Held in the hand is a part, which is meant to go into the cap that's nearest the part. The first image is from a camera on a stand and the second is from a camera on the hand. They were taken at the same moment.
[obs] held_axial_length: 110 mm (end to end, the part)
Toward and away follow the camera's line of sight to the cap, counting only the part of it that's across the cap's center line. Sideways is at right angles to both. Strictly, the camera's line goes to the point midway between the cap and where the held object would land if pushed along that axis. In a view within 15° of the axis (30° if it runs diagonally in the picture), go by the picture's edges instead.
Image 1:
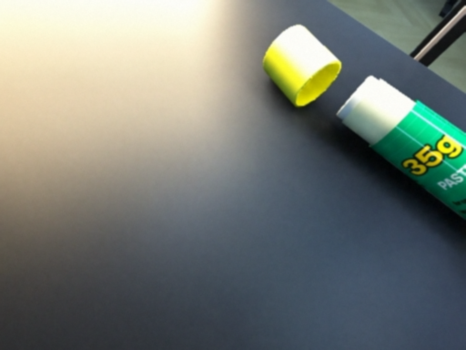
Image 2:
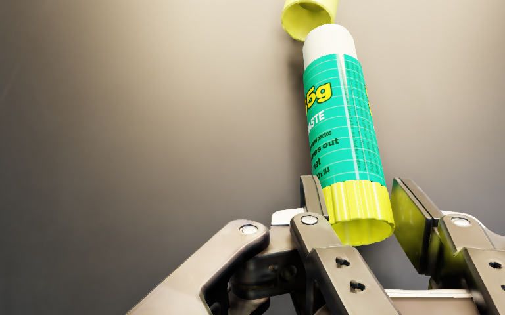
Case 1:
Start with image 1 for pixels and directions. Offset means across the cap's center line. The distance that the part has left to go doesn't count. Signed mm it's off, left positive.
-8.6 mm

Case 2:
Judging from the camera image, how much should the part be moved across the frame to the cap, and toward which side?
8.6 mm toward the left

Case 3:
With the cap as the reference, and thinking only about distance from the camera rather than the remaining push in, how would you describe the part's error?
Further from the camera than the target

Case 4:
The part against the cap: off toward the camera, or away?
away

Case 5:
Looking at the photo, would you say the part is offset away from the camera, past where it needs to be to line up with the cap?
Yes

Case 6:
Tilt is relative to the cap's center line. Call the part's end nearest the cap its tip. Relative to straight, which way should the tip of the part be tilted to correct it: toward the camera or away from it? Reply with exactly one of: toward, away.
away

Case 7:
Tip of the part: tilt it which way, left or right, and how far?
8° to the right

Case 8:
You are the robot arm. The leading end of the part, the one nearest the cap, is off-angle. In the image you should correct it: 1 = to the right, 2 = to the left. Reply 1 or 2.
1
